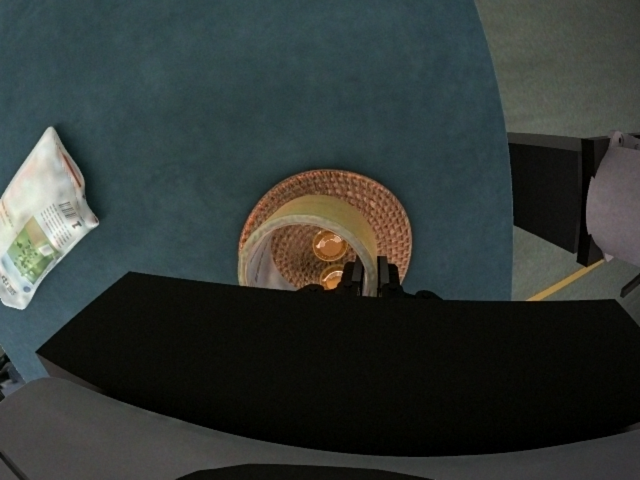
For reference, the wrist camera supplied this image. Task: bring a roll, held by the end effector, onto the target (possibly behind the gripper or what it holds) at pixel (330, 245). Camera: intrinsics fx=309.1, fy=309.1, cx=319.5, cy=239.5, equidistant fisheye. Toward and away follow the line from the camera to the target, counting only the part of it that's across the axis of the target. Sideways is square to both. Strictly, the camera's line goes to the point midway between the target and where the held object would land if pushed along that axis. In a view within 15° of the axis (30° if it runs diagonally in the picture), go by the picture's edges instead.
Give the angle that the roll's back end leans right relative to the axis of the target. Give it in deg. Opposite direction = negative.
-16
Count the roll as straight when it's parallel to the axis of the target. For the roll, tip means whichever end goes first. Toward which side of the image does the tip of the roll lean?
Right
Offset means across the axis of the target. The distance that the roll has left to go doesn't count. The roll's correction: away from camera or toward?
Away from the camera.
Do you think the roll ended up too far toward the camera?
Yes
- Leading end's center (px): (318, 251)
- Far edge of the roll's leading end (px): (337, 299)
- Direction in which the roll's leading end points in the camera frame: [0.16, -0.35, 0.92]
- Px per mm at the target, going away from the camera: 1.1
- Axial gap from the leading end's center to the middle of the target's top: 20.9 mm
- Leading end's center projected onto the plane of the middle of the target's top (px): (315, 242)
